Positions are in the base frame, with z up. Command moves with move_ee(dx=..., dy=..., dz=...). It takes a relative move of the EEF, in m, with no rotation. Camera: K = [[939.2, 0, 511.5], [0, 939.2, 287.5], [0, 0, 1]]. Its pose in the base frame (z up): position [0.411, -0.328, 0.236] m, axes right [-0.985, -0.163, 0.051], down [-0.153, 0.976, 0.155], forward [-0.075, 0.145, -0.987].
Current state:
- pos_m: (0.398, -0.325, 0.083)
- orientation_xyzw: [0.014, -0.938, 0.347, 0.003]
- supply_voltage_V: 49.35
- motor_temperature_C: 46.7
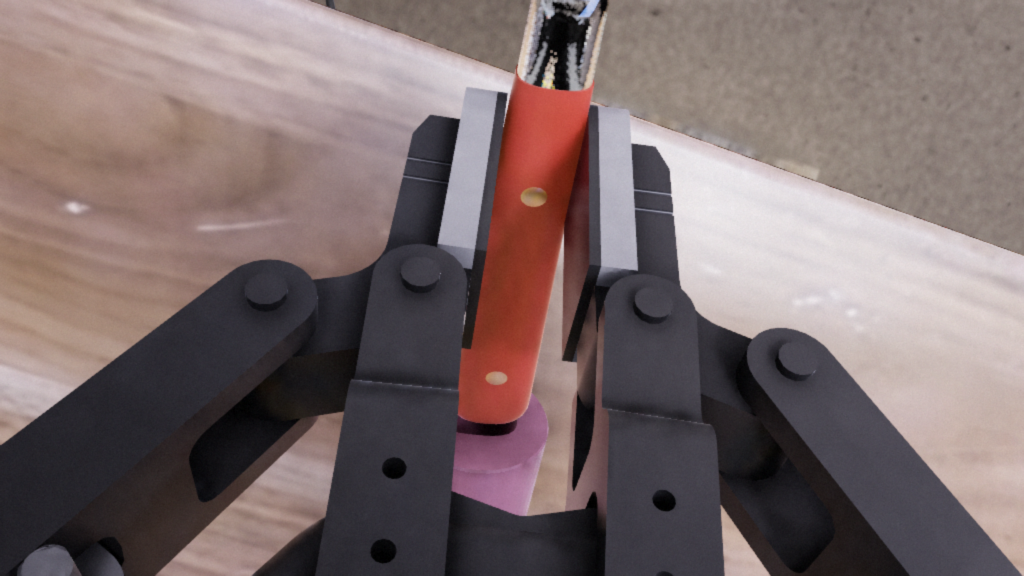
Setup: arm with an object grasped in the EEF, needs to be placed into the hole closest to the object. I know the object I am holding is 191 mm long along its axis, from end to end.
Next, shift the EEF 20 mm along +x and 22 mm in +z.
move_ee(dx=0.020, dy=0.000, dz=0.022)

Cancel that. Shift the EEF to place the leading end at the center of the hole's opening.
move_ee(dx=0.001, dy=0.003, dz=-0.008)
